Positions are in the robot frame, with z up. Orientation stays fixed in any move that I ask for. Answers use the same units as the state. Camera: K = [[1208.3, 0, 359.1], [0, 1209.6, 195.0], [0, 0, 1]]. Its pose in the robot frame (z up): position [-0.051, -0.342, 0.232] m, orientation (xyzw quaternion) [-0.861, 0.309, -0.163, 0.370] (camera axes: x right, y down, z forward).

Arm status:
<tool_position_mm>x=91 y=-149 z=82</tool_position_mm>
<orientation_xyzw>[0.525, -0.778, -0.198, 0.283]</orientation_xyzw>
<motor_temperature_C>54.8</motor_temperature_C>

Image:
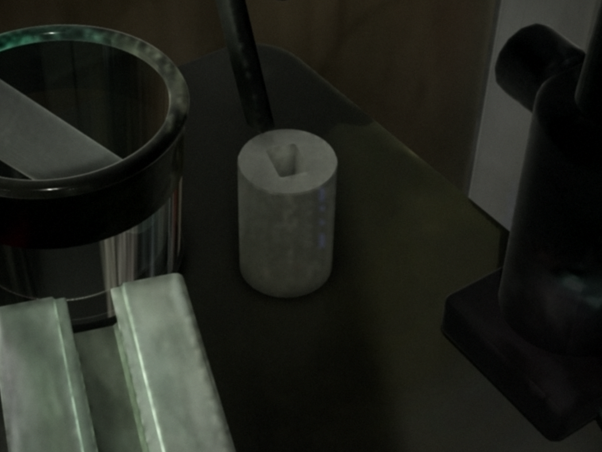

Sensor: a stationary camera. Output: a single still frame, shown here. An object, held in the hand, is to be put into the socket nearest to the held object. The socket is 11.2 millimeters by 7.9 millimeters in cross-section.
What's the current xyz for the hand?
x=91 y=-149 z=82
